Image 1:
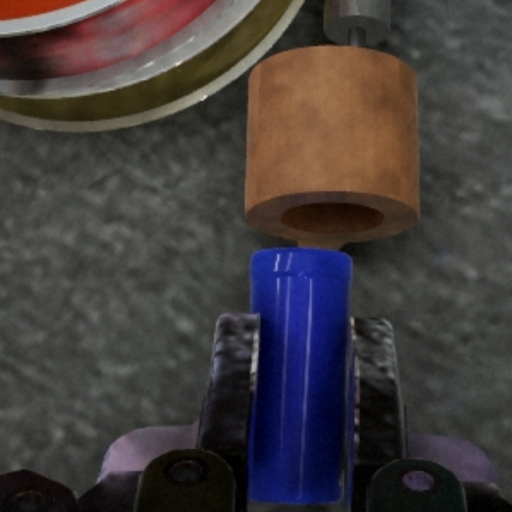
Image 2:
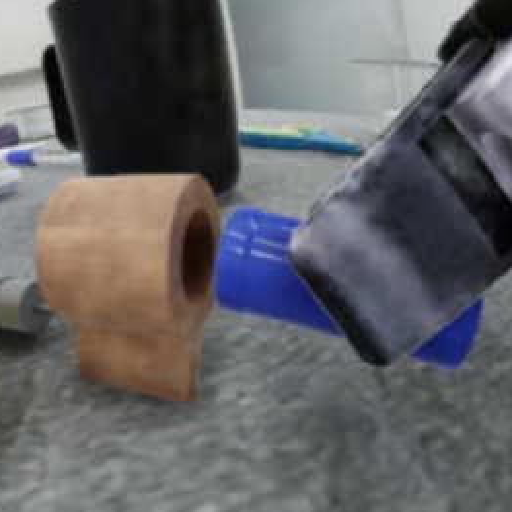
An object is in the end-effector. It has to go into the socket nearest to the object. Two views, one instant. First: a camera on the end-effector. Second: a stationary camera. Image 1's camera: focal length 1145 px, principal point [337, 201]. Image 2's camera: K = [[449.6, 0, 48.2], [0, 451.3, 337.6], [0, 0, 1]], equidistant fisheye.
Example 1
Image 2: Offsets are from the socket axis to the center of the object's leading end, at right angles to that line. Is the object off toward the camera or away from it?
toward
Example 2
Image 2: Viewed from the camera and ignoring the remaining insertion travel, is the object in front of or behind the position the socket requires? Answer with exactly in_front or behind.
in_front
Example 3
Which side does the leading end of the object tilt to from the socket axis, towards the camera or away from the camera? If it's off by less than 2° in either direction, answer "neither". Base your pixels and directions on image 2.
neither
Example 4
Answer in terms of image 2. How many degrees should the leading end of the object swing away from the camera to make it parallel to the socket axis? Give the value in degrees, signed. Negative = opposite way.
1.2
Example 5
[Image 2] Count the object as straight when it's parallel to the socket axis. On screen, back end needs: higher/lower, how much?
Higher, 6.8°
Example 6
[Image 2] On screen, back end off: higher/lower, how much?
Lower, 6.8°
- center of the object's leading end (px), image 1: [301, 254]
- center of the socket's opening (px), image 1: [332, 218]
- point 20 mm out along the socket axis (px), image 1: [331, 332]
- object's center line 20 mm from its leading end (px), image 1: [298, 373]
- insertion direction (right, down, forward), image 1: [0.00, -0.95, 0.32]
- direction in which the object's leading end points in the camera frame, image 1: [0.02, -0.98, 0.20]
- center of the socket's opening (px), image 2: [199, 257]
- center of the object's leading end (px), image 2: [229, 257]
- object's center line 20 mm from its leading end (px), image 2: [348, 285]
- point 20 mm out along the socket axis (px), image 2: [309, 268]
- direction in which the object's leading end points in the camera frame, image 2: [-0.79, -0.26, 0.55]
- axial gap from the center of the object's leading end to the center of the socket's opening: 7.1 mm
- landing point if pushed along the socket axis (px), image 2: [189, 253]
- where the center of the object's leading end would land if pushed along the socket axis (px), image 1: [302, 214]
